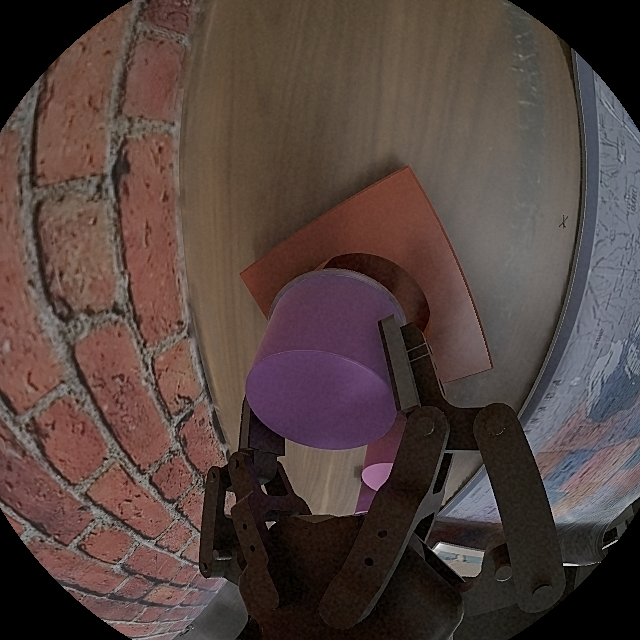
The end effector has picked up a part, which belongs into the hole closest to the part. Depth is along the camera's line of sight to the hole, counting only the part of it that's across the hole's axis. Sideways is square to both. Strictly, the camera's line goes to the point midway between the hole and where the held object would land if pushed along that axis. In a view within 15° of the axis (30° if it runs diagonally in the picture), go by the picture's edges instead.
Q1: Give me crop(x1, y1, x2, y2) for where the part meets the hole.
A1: crop(200, 150, 520, 470)
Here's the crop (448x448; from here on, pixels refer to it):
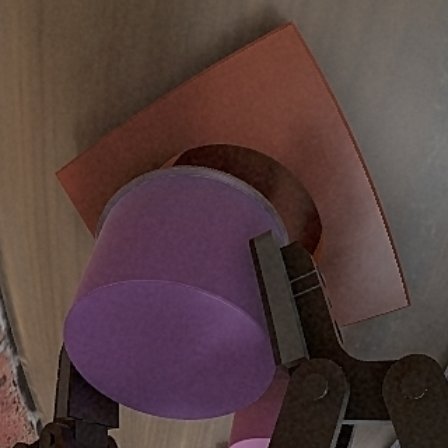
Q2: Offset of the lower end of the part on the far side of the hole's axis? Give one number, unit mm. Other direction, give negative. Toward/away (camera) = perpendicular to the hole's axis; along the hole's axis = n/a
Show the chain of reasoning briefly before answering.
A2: Leading end at (191, 258), hole at (225, 240)
Gap along the axis ≈ 13.3 mm
Pushed straight in, it lands at (201, 243)
Its miss has a component of 14.9 px away from the camera
Scale that way ≈ 2.09 px/mm
Offset = 14.9 / 2.09 = 7.1 mm
So: 7.1
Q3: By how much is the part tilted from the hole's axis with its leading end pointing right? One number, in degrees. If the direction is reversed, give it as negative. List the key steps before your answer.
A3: Leading end at (191, 258)
50 mm back along its center line: (166, 359)
If it were straight, that would be at (131, 342)
The difference has a component of 38.7 px right
At about 3.59 px/mm, that's 38.7 / 3.59 = 10.8 mm
Its rear end leans asin(10.8 / 50) = 12° that way, so its leading end points left
So: -12
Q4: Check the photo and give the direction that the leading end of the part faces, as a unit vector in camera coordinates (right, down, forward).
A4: [0.18, -0.52, 0.84]
